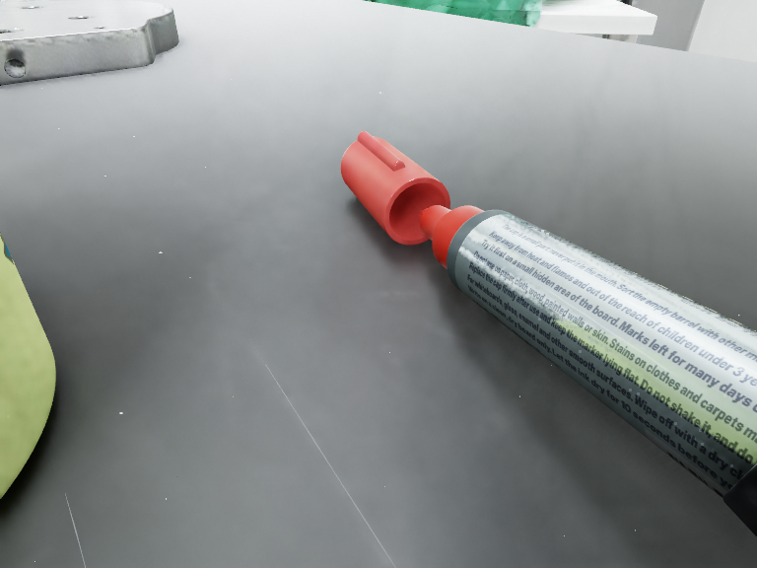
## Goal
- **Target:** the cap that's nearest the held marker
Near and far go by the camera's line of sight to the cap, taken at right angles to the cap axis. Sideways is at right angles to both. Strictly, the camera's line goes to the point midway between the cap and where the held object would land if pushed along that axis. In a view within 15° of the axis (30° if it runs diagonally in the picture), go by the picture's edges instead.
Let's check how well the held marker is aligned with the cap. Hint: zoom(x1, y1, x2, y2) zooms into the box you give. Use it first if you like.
zoom(330, 160, 490, 320)
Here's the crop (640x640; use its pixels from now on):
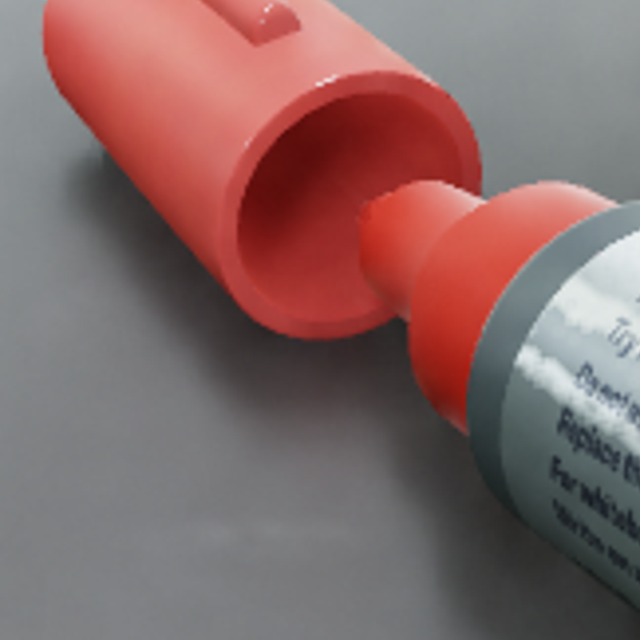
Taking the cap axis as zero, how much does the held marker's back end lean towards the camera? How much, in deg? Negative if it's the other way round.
5
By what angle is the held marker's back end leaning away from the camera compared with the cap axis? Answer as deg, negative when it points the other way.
-5
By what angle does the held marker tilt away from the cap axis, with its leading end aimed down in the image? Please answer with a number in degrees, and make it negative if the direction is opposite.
6
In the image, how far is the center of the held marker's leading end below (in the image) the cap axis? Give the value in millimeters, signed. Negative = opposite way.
-1
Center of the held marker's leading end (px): (367, 213)
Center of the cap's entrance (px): (352, 210)
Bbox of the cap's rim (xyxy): [237, 92, 463, 321]
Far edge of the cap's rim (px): (422, 276)
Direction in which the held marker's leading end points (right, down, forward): [-0.39, -0.40, 0.83]
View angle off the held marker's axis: 33 deg
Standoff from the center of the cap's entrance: 2 mm
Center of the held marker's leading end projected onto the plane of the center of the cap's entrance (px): (356, 202)
